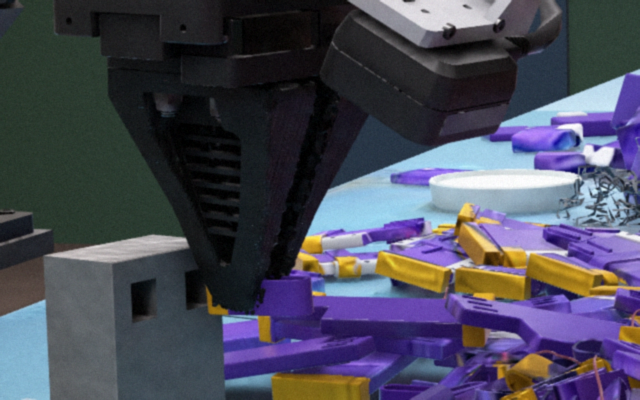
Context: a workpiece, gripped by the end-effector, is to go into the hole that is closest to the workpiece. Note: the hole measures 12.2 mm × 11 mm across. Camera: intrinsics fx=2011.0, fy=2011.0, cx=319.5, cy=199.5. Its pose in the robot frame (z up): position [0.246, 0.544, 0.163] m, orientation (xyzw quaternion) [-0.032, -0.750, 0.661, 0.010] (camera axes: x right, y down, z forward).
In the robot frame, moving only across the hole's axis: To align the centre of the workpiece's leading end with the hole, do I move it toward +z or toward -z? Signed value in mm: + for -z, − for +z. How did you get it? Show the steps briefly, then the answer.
Move toward the bottom of the picture ≈ -1.3 mm, along [0.15, 0.17, -0.97]
Move away from the viewer ≈ -2.7 mm, along [-0.66, -0.72, -0.23]
z: -1.3 × -0.97 + -2.7 × -0.23 = 1.9 mm
Final answer: -1.9
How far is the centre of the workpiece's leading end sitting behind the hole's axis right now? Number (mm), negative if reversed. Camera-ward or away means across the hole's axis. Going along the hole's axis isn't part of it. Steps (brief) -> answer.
Leading end at (210, 294), hole at (197, 288)
Gap along the axis ≈ 3.4 mm
Pushed straight in, it lands at (202, 293)
Its miss has a component of 5.8 px away from the viewer
Scale that way ≈ 2.12 px/mm
Offset = 5.8 / 2.12 = 2.7 mm
Final answer: 2.7
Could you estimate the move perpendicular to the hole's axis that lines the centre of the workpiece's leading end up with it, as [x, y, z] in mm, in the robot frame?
[1.6, 1.8, 1.9]
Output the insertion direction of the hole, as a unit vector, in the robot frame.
[0.74, -0.67, 0.00]
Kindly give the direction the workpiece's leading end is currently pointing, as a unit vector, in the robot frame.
[0.73, -0.68, -0.07]
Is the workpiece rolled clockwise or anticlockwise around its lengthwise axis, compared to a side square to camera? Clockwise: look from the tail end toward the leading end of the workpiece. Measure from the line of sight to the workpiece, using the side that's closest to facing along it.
anticlockwise
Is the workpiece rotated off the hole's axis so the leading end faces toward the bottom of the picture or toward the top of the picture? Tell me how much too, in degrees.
down, 4°
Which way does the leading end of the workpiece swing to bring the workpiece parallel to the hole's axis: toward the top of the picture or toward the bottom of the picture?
up
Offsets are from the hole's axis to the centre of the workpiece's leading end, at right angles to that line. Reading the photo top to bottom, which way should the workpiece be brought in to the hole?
Toward the top
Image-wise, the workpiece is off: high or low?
Low
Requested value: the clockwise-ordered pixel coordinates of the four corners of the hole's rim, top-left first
(184, 271), (208, 266), (210, 304), (186, 310)
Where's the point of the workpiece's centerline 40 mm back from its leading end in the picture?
(308, 296)
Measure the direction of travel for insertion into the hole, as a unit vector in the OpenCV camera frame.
[-0.78, -0.06, 0.63]
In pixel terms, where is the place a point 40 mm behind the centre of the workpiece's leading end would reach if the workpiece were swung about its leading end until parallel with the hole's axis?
(309, 305)
